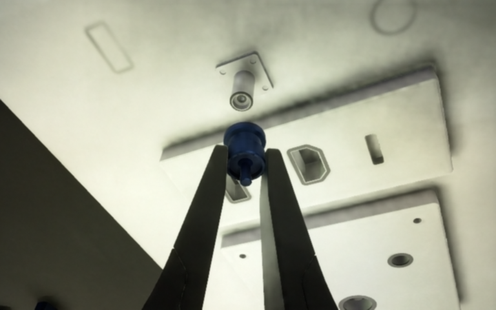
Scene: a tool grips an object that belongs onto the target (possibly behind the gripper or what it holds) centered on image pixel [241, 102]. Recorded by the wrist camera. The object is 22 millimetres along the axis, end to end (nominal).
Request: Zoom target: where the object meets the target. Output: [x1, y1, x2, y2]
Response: [160, 50, 310, 200]
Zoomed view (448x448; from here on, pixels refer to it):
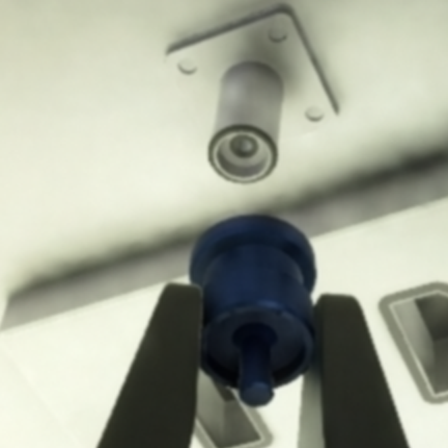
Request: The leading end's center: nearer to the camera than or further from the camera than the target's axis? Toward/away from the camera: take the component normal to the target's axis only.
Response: Further
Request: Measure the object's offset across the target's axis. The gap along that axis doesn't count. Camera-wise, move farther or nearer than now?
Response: Nearer
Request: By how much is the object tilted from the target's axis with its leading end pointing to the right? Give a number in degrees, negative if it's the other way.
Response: -5.2
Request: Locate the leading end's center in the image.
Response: [252, 261]
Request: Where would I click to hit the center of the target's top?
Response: [242, 156]
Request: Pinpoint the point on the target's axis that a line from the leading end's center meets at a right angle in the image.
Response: [233, 220]
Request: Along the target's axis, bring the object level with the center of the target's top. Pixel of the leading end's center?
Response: [260, 197]
